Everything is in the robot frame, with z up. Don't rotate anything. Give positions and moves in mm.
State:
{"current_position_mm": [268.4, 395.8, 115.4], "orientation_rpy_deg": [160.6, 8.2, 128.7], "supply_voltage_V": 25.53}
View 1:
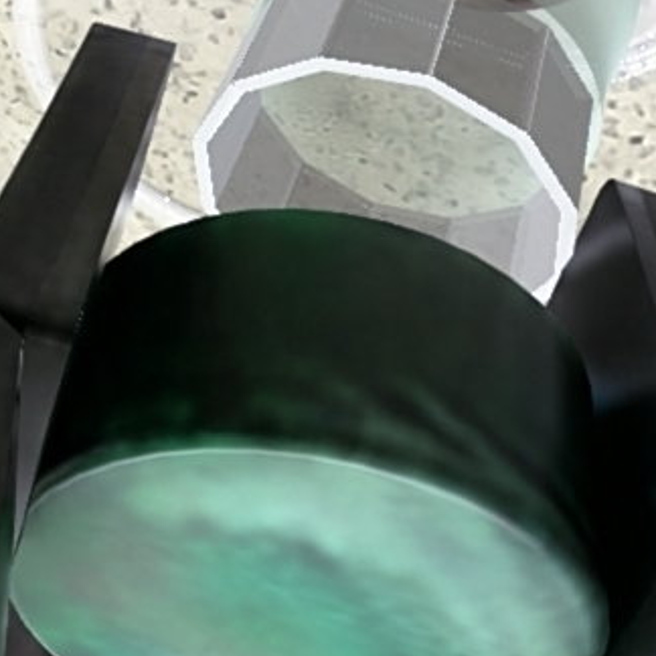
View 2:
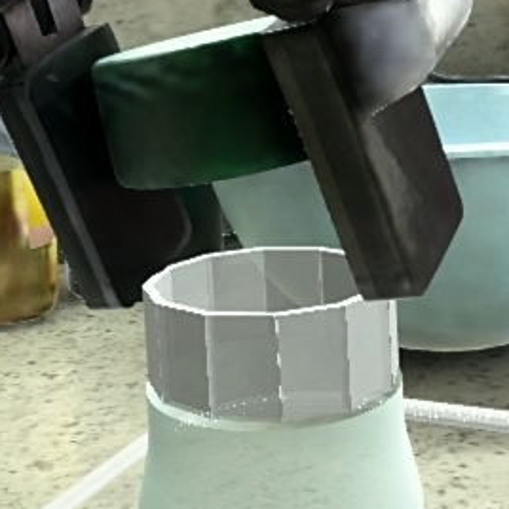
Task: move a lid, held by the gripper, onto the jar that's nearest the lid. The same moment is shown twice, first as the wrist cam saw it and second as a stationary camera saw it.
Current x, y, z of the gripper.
[268.4, 395.8, 115.4]
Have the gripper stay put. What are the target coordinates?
[268.4, 395.8, 115.4]
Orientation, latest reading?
[160.6, 8.2, 128.7]
